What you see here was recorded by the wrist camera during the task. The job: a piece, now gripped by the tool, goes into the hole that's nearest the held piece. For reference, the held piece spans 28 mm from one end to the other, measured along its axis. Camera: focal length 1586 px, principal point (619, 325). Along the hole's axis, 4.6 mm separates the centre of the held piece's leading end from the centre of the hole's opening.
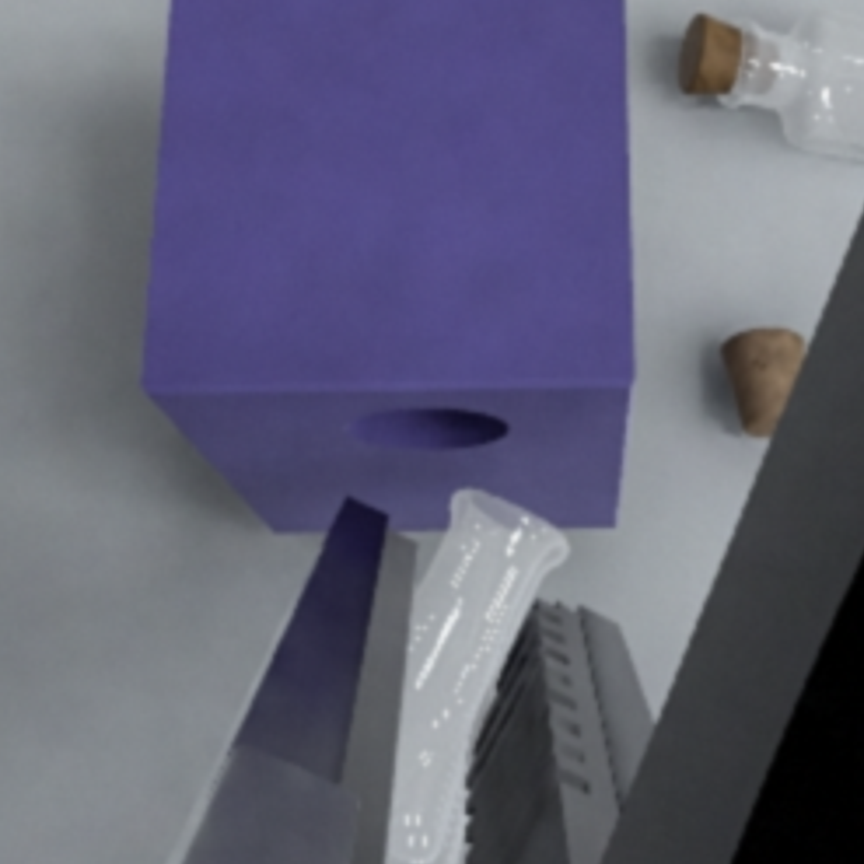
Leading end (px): (514, 517)
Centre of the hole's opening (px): (428, 429)
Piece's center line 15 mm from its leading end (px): (427, 688)
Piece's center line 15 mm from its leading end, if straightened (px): (514, 709)
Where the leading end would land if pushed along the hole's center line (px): (514, 461)
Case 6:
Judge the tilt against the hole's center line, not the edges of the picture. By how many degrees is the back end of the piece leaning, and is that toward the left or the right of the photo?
26°, toward the left.
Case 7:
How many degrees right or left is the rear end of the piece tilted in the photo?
26° left.
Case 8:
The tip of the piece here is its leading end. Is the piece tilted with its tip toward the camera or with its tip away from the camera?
It's tilted 3° with its tip away from the camera.
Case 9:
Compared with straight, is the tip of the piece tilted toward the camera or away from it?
The tip is tilted 3° away from the camera.
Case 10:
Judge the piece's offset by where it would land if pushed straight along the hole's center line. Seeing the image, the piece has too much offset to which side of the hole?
The right
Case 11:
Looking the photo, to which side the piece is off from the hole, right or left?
Right
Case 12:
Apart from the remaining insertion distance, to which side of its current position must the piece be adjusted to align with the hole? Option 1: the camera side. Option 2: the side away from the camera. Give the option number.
1
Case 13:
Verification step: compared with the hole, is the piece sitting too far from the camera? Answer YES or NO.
YES
